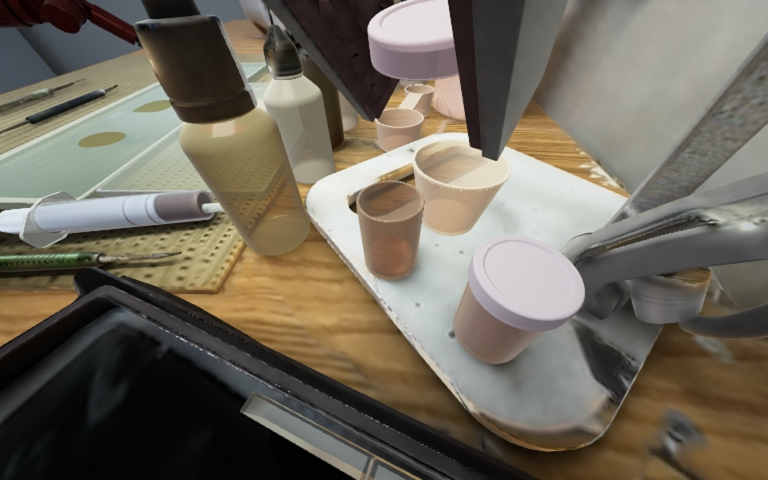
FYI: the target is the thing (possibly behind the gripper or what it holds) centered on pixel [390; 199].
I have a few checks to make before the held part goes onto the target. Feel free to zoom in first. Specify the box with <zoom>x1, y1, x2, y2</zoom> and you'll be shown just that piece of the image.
<zoom>250, 0, 610, 360</zoom>
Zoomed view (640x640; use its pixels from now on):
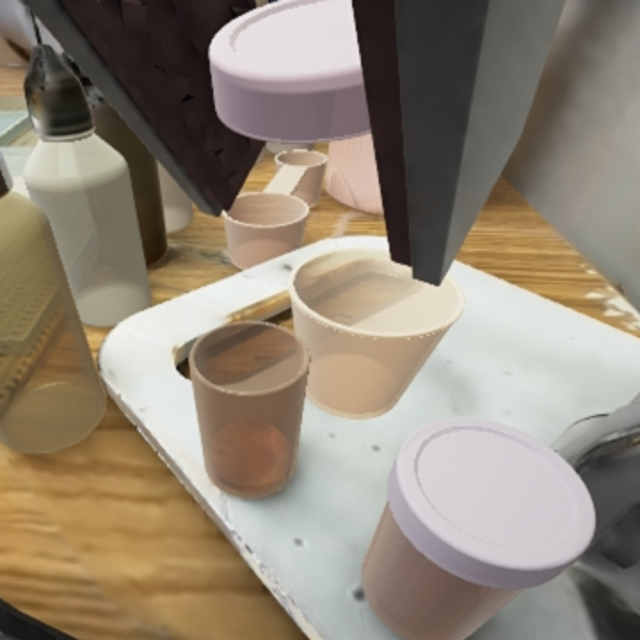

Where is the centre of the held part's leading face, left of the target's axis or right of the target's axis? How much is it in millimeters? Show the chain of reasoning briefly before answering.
Lower end at (321, 91), target at (249, 353)
Gap along the axis ≈ 37.5 mm
Pushed straight on, it lands at (294, 358)
Its miss has a component of 45.6 px right
Scale that way ≈ 5.72 px/mm
Offset = 45.6 / 5.72 = 8.0 mm
So: right, 8.0 mm

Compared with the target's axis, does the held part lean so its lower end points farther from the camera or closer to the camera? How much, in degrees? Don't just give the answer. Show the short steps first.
If it were straight, the held part would be seen about 80° from end-on
It's seen about 70° from end-on
Its rear end leans 80 - 70 = 10° closer to the camera, so its lower end points farther from the camera
So: farther, 10°

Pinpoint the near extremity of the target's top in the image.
(245, 395)

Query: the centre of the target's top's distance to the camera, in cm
7.8 cm

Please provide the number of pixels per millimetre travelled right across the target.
5.7

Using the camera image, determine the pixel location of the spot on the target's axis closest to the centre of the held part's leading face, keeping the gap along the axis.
(249, 90)
